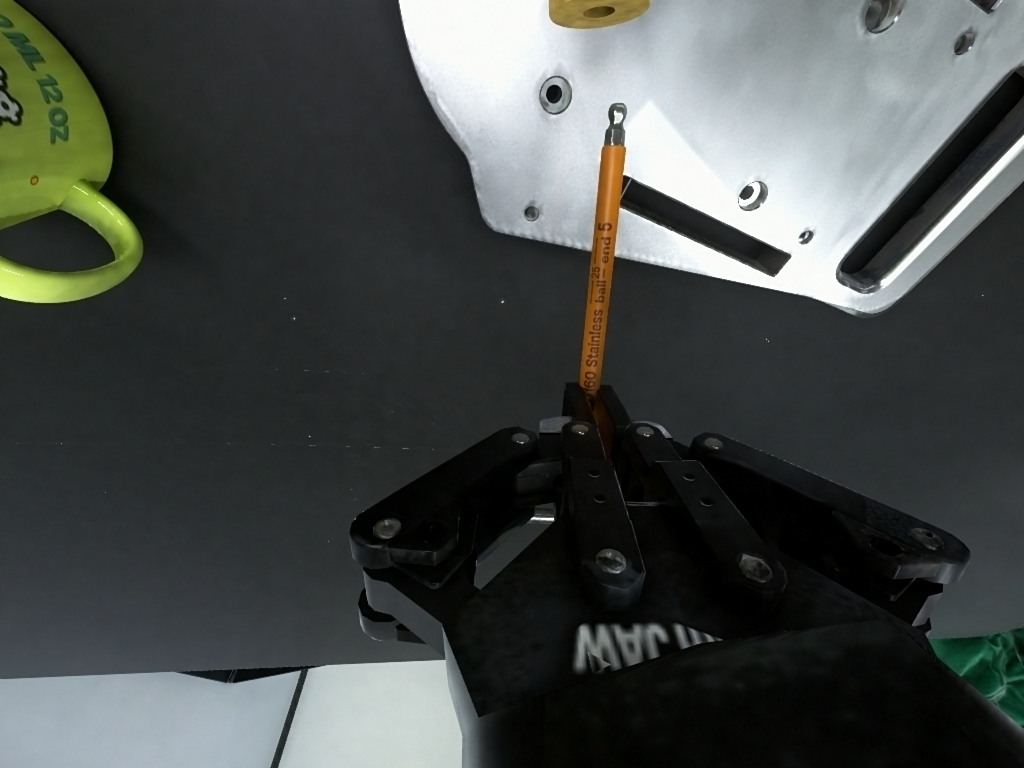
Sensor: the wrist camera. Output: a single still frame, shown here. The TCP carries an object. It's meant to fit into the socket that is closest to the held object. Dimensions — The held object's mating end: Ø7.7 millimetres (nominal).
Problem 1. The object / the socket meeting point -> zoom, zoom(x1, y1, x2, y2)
zoom(540, 0, 780, 240)
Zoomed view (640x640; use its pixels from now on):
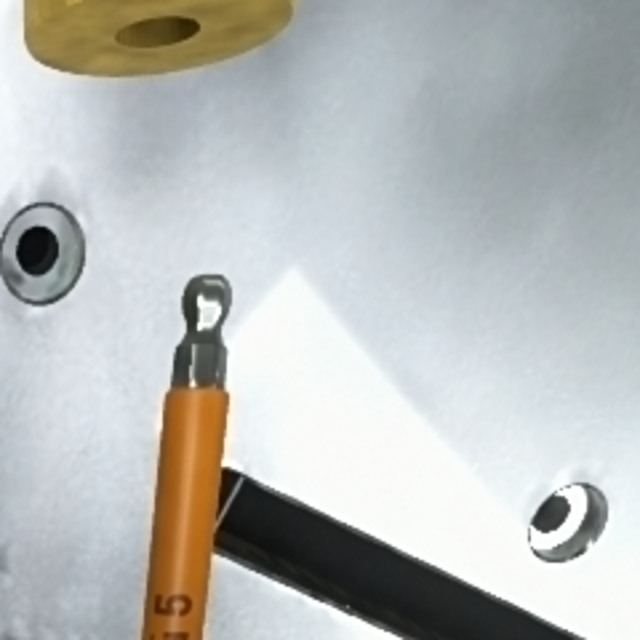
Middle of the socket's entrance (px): (157, 32)
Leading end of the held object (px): (209, 277)
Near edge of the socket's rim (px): (156, 17)
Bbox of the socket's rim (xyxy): [115, 16, 200, 48]
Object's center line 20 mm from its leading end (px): (189, 467)
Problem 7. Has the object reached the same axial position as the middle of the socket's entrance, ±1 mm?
No
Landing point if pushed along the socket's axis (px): (218, 46)
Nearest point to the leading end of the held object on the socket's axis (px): (152, 272)
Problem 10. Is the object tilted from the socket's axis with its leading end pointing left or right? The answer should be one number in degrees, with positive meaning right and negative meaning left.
4
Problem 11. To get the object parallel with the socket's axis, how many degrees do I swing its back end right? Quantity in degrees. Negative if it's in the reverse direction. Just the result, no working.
4
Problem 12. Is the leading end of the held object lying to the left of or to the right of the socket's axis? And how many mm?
6 mm right
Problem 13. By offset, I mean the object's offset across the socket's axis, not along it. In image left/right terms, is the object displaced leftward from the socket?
No
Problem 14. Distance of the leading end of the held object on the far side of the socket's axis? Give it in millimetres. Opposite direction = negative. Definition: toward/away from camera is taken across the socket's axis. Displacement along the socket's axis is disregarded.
7
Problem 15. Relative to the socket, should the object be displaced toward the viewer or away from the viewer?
Toward the viewer
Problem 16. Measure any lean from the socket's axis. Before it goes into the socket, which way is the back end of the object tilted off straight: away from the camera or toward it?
The back end is tilted 3° toward the camera.
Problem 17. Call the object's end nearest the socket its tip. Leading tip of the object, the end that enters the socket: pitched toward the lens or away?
Away
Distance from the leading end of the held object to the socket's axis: 9 mm
